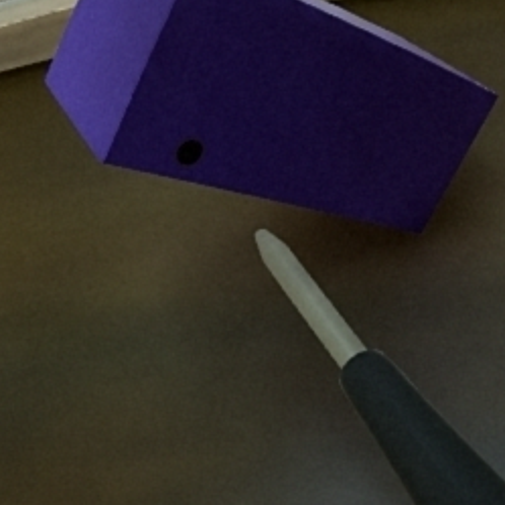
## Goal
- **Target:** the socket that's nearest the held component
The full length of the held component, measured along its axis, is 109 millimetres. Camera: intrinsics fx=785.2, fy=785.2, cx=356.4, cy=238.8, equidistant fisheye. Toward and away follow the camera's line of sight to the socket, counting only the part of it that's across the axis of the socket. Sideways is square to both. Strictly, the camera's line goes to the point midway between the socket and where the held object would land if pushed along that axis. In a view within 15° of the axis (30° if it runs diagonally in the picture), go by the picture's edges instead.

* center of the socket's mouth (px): (189, 152)
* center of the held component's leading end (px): (261, 234)
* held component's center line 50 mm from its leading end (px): (417, 442)
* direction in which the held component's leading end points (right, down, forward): [-0.50, -0.56, 0.66]
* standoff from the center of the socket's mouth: 28.4 mm
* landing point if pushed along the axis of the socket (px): (193, 161)
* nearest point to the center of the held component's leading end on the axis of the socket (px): (257, 225)
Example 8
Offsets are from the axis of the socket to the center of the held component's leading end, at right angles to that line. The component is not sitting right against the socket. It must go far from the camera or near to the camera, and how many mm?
Near to the camera, by 2.1 mm.
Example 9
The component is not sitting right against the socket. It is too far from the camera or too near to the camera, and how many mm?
Too far from the camera, by 2.1 mm.
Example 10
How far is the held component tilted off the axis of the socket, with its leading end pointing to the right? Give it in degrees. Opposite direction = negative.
4
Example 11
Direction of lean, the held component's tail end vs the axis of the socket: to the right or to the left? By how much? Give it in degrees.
left, 4 degrees
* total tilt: 5 degrees
